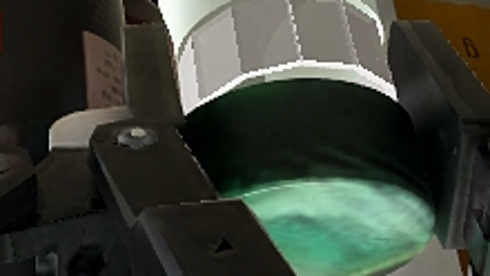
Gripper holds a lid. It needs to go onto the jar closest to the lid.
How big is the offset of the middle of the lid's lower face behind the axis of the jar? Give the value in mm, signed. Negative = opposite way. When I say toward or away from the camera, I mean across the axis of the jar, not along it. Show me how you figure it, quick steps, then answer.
Leading end at (286, 149), jar at (292, 124)
Gap along the axis ≈ 6.2 mm
Pushed straight on, it lands at (280, 117)
Its miss has a component of 8.7 px toward the viewer
Scale that way ≈ 3.21 px/mm
Offset = 8.7 / 3.21 = 2.7 mm
Final answer: -2.7
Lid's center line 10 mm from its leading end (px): (294, 203)
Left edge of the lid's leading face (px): (160, 168)
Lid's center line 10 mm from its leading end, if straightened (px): (296, 203)
